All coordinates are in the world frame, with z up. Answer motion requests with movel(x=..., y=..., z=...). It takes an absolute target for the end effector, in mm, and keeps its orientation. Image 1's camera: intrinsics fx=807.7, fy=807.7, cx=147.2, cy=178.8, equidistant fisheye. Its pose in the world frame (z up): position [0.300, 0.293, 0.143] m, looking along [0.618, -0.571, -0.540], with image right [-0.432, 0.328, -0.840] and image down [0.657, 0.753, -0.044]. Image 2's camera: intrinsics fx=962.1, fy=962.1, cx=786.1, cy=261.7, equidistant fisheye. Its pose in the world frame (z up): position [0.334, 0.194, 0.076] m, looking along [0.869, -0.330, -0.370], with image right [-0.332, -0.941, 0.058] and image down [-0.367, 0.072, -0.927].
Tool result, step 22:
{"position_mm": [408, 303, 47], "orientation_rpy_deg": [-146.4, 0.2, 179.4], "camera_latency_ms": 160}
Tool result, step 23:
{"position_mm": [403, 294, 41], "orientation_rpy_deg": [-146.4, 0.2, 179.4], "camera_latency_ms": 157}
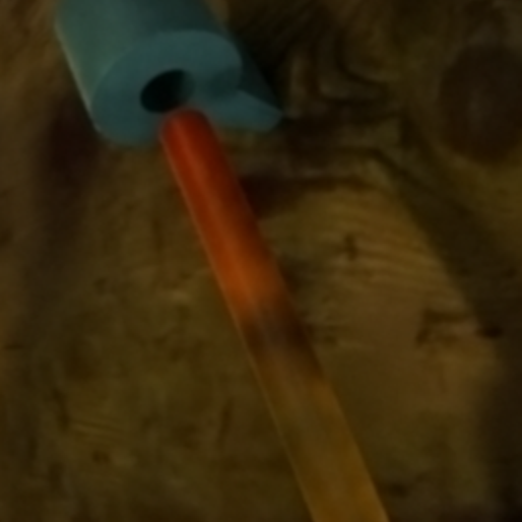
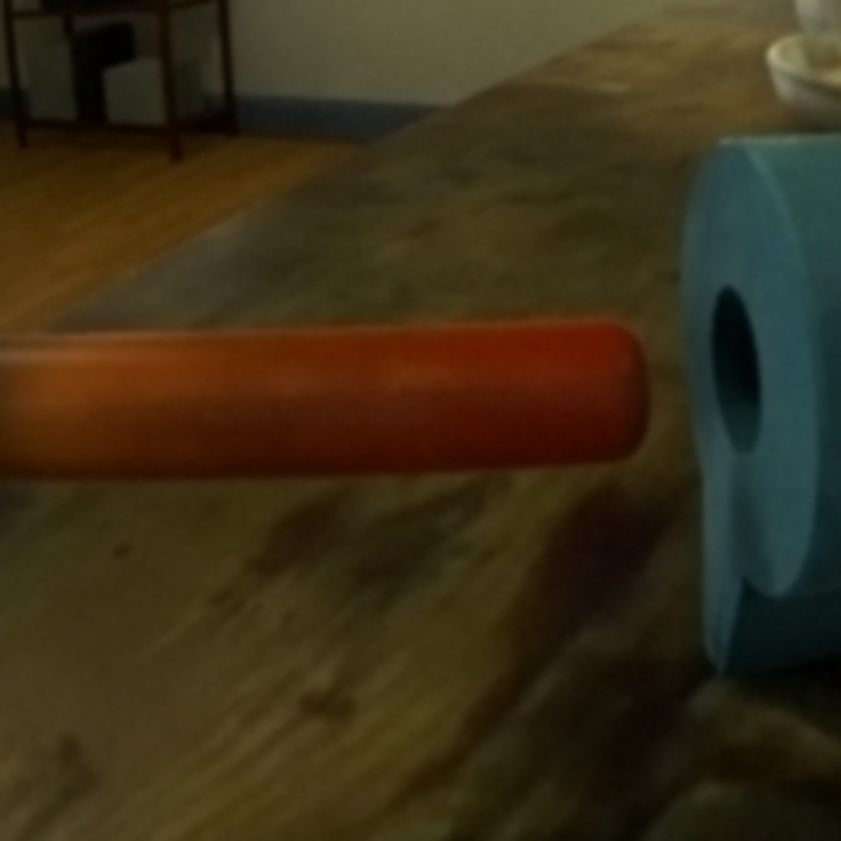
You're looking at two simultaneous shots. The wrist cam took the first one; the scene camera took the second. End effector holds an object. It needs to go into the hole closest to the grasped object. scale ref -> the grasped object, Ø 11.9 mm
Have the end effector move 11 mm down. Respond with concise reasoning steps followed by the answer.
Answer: Now at [403, 294, 41]
Move by [0, 0, -11]
x: 403 + 0 = 403
y: 294 + 0 = 294
z: 41 - 11 = 30
So: movel(x=403, y=294, z=30)
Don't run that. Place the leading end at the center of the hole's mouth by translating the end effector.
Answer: movel(x=401, y=287, z=43)
